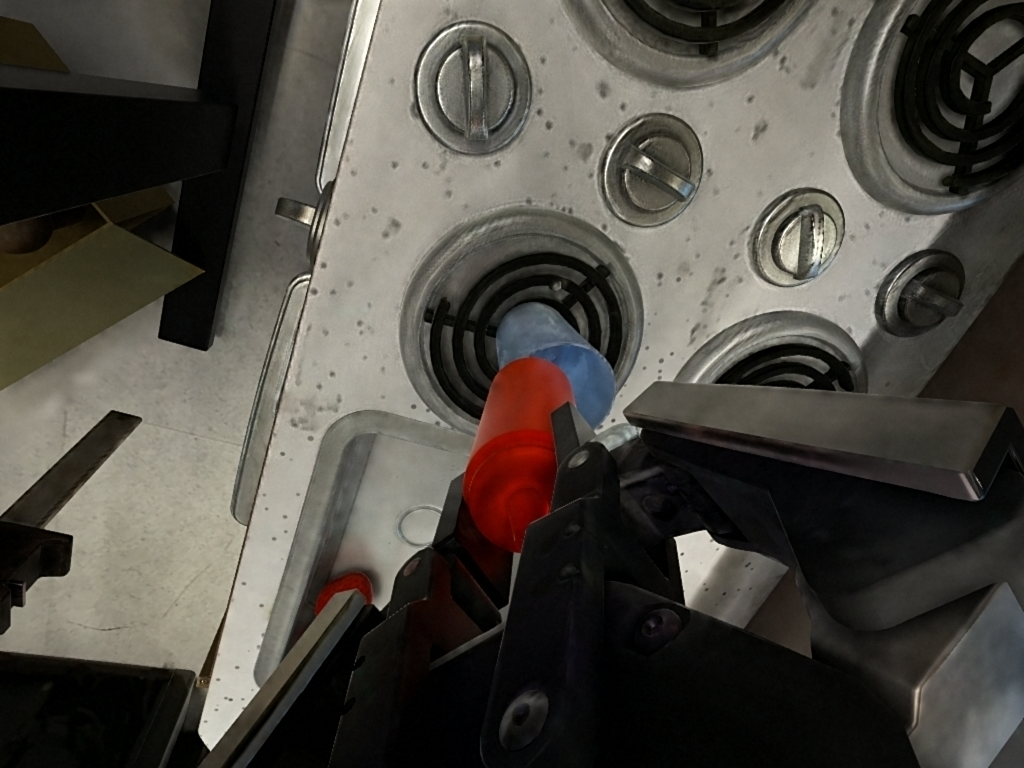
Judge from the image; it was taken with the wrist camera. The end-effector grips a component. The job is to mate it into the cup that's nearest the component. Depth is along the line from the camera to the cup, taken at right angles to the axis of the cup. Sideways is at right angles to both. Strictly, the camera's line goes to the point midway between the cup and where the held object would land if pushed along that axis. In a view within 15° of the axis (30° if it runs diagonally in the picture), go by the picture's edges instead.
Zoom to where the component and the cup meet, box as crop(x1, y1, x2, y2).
crop(370, 310, 810, 750)
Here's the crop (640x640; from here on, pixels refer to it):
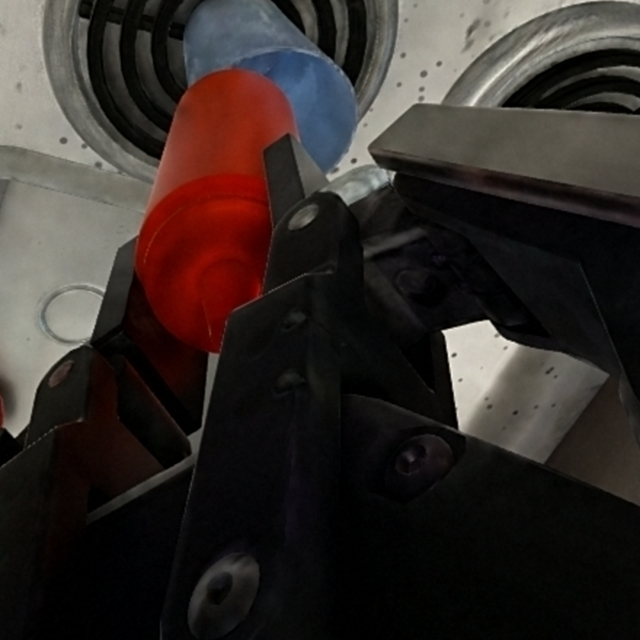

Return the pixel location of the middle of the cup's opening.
(277, 125)

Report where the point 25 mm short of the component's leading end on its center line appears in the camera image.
(233, 156)

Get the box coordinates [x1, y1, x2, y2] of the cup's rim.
[198, 51, 355, 193]

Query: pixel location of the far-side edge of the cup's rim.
(303, 186)

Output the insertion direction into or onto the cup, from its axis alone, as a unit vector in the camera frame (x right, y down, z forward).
[-0.15, -0.43, 0.89]

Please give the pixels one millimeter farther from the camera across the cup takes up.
3.0

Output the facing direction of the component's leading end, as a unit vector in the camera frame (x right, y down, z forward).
[0.04, -0.28, 0.96]

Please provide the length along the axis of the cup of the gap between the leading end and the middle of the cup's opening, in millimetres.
5.5

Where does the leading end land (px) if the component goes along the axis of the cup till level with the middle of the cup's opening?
(230, 117)

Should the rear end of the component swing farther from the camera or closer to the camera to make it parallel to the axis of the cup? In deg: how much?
14 degrees farther

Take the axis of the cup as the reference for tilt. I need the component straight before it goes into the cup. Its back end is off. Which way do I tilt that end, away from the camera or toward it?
Away from the camera.

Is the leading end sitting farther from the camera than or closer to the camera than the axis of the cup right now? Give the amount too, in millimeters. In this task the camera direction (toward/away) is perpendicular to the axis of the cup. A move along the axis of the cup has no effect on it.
8.6 mm closer

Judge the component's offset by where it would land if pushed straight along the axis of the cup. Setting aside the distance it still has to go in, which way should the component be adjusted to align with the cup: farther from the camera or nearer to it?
Farther

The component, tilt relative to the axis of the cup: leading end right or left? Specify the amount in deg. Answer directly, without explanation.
6 degrees right
